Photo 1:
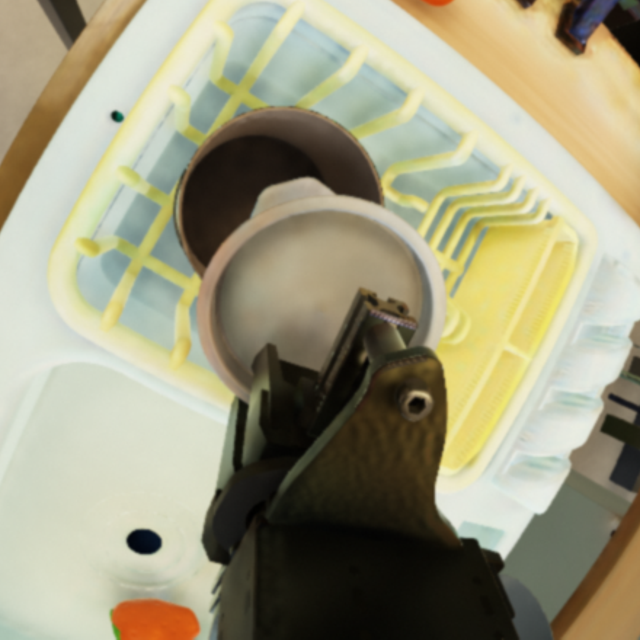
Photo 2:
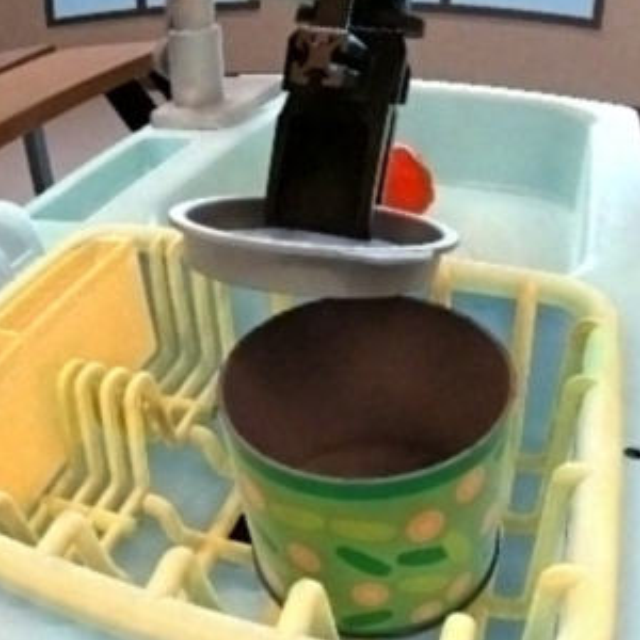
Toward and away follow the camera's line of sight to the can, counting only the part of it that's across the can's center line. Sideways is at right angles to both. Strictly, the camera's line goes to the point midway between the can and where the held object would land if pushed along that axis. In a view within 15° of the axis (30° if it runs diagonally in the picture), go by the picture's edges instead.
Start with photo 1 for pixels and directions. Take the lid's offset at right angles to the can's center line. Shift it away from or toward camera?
Toward
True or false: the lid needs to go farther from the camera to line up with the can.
False
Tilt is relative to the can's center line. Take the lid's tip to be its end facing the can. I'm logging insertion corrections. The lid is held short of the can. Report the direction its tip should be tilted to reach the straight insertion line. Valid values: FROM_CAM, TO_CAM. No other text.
TO_CAM
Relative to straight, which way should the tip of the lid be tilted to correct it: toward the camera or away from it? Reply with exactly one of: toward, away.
toward
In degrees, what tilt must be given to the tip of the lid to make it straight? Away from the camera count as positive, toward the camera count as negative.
-6°
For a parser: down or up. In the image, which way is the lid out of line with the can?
down
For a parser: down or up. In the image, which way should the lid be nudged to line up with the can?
up
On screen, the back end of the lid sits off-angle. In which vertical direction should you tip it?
Up
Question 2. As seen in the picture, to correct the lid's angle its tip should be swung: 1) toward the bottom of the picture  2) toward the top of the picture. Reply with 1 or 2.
1
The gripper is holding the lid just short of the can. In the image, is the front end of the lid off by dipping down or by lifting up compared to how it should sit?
up
